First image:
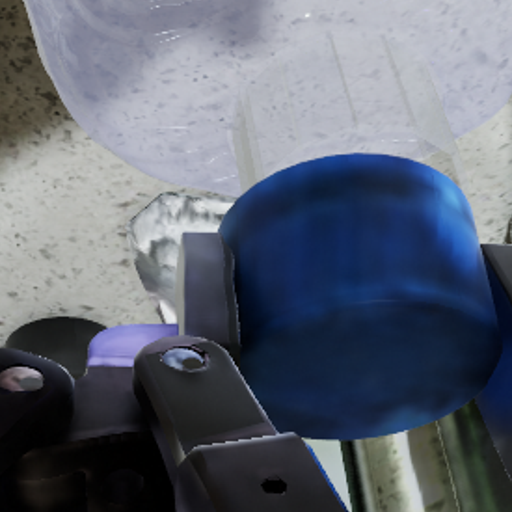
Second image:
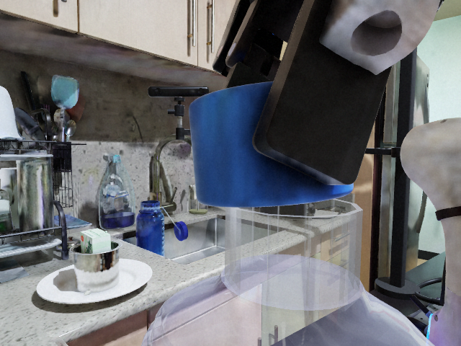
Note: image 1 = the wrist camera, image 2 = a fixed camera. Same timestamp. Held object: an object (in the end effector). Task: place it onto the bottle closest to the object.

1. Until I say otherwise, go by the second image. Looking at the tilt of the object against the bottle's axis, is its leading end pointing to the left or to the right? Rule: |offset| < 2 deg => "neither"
Right
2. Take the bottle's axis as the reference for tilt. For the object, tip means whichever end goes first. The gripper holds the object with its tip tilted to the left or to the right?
The tip is tilted to the right.
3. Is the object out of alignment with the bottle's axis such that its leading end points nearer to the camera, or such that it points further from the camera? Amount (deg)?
1 deg nearer
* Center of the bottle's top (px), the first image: (360, 207)
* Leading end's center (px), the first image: (343, 235)
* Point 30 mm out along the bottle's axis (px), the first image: (400, 363)
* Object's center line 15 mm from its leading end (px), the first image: (354, 313)
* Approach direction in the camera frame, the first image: [-0.07, -0.67, 0.74]
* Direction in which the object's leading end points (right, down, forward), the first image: [-0.01, -0.73, 0.69]
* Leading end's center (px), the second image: (272, 196)
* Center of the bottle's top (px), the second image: (290, 203)
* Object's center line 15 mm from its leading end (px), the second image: (268, 142)
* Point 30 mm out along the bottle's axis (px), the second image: (293, 92)
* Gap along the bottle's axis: 1.8 mm
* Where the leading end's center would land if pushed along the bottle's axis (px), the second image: (272, 203)
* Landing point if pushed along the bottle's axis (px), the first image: (341, 226)
